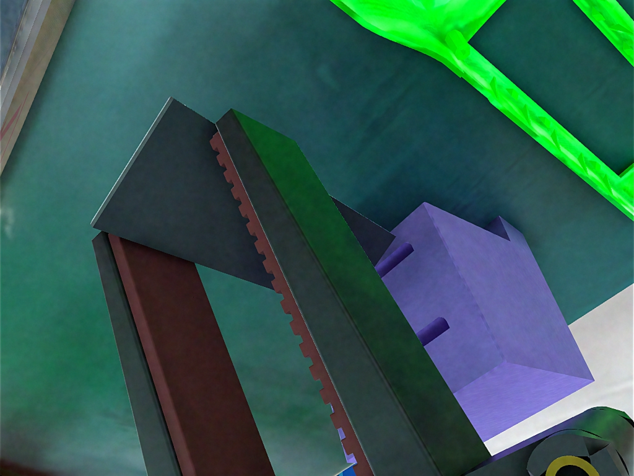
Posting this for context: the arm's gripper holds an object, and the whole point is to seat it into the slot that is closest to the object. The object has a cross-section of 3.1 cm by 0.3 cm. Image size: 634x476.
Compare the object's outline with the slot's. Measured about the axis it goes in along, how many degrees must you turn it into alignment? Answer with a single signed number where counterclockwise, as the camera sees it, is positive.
-24 degrees

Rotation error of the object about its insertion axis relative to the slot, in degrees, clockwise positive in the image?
-24

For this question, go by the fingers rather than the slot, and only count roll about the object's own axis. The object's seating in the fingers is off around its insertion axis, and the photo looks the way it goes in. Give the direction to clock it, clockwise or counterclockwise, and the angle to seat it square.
clockwise, 23°

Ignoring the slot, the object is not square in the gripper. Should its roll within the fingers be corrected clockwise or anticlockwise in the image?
Clockwise

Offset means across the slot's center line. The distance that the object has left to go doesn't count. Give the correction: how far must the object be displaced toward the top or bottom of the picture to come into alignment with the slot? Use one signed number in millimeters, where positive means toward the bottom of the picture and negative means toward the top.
-1.0 mm

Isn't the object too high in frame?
No

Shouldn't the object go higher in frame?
Yes

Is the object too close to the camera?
Yes.

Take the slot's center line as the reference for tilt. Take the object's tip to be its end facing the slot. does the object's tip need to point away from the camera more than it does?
no

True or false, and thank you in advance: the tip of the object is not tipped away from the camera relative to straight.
False

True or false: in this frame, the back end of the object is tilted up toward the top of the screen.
True

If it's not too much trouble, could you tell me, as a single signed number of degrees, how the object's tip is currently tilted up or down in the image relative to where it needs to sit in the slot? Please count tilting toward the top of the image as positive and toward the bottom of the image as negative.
-5°

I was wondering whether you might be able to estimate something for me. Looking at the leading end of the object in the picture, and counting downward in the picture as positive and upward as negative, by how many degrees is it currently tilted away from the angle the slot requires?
+5°
